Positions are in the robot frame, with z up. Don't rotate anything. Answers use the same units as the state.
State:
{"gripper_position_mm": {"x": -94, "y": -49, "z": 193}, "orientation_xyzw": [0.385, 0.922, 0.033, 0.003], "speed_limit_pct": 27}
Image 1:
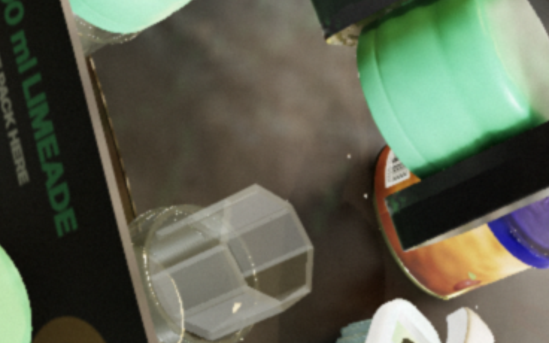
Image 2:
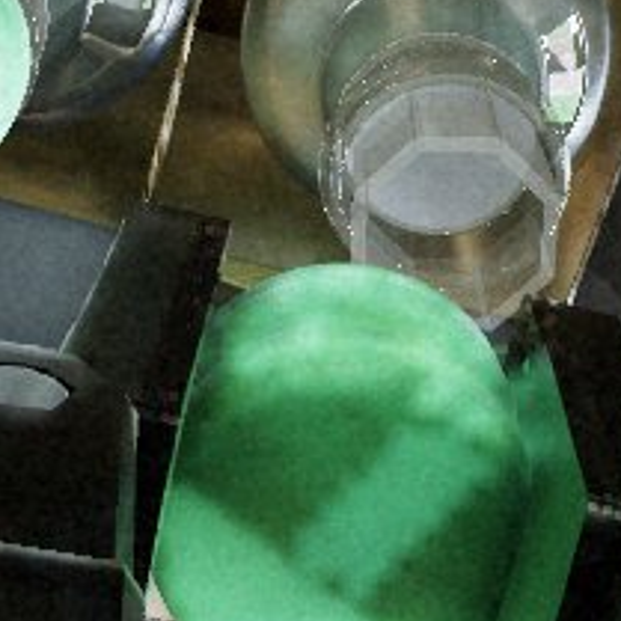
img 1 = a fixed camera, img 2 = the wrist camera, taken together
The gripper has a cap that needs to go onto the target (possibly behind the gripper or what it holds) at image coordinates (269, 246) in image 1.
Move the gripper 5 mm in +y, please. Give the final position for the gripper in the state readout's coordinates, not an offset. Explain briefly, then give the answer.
Now at {"x": -94, "y": -49, "z": 193}
Move by {"x": 0, "y": 5, "z": 0}
x: -94 + 0 = -94
y: -49 + 5 = -44
z: 193 + 0 = 193
So: {"x": -94, "y": -44, "z": 193}
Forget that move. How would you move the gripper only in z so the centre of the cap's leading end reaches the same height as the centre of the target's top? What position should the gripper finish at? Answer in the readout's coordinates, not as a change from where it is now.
{"x": -94, "y": -49, "z": 159}
